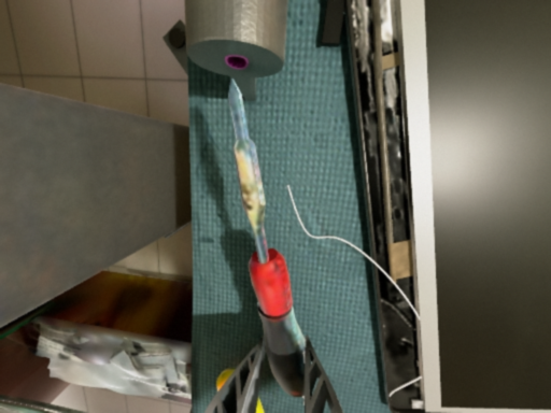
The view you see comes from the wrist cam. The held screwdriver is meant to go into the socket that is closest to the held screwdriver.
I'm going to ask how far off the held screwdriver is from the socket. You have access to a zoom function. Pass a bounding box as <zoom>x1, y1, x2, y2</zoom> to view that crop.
<zoom>160, 0, 320, 160</zoom>
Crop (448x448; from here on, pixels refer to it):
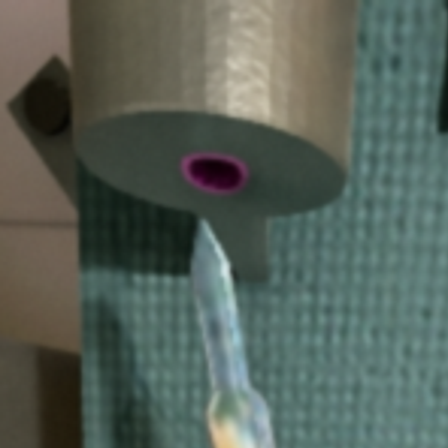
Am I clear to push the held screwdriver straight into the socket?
No. Swing the held screwdriver's back end 16° left and 5° toward the camera, pivoting on its leading end. Move the held screwdriver 1.8 mm right and 2.1 mm toward the camera. Then guide it straight in.
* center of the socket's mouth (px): [216, 175]
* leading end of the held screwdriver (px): [200, 220]
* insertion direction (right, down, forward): [0.06, -0.97, -0.24]
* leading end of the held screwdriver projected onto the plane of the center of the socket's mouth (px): [200, 179]
